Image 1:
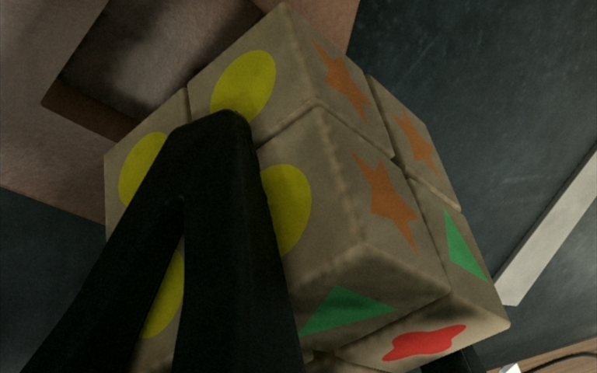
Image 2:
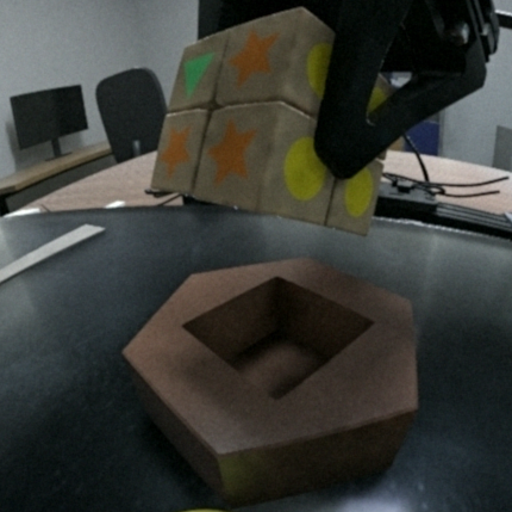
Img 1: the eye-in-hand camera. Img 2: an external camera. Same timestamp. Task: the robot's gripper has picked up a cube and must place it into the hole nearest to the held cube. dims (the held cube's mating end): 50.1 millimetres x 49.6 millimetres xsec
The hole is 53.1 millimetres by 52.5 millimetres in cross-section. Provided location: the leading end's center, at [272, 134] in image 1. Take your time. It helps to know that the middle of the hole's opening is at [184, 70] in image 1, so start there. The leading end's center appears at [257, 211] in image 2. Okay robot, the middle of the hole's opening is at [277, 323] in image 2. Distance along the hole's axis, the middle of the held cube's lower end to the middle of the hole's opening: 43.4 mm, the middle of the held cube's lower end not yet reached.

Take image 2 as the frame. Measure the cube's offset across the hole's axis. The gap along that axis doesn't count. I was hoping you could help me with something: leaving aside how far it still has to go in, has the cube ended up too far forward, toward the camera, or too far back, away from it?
forward
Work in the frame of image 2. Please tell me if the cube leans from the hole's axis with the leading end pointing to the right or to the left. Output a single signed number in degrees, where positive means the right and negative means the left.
-16
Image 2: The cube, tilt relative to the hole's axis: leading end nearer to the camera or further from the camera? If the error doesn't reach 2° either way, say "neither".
Nearer
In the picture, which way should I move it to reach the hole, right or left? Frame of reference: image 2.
right
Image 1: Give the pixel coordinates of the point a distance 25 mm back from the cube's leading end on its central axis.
[294, 232]
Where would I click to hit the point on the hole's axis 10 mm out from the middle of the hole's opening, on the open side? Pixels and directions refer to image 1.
[197, 85]
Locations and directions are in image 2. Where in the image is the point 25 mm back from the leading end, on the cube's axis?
[276, 133]
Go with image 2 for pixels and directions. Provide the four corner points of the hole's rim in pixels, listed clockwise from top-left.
[179, 325], [278, 275], [376, 322], [276, 401]
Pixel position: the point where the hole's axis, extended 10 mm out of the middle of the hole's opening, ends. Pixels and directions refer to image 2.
[277, 301]
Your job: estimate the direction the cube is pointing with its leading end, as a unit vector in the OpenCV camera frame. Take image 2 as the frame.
[-0.22, 0.92, 0.33]
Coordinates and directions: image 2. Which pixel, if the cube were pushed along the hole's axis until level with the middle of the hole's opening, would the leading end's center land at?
[264, 327]
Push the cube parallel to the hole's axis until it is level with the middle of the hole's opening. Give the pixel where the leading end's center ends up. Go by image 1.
[201, 60]
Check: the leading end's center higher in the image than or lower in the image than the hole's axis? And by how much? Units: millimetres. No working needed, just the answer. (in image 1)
2 mm higher
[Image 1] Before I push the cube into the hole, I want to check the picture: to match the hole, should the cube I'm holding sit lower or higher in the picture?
lower
